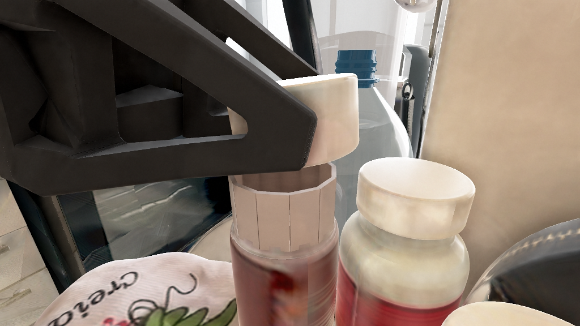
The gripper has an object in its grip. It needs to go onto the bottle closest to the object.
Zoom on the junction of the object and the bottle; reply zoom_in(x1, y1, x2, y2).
zoom_in(170, 40, 390, 260)
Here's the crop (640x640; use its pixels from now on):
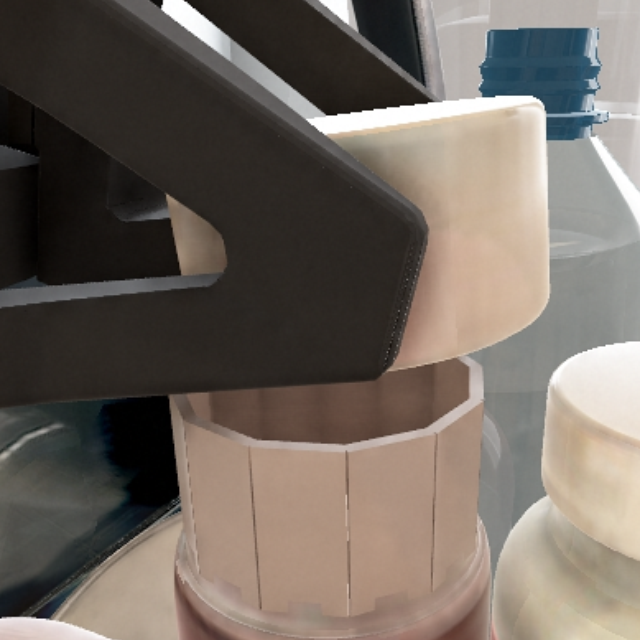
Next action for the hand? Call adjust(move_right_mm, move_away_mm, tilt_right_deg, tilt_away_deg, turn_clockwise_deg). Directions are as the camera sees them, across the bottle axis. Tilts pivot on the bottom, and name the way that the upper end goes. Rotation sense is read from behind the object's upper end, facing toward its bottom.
adjust(-4.8, -6.0, 6, -3, 0)
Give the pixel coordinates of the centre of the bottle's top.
[327, 375]
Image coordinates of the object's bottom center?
[370, 317]
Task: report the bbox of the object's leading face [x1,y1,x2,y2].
[195, 272, 548, 383]
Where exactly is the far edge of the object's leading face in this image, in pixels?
[366, 276]
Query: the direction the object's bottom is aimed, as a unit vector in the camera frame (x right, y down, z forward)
[0.12, 0.94, 0.33]
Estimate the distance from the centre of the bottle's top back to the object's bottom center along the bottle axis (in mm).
4.6 mm
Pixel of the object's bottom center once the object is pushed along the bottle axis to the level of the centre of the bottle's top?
[370, 354]
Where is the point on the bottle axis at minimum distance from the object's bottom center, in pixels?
[326, 336]
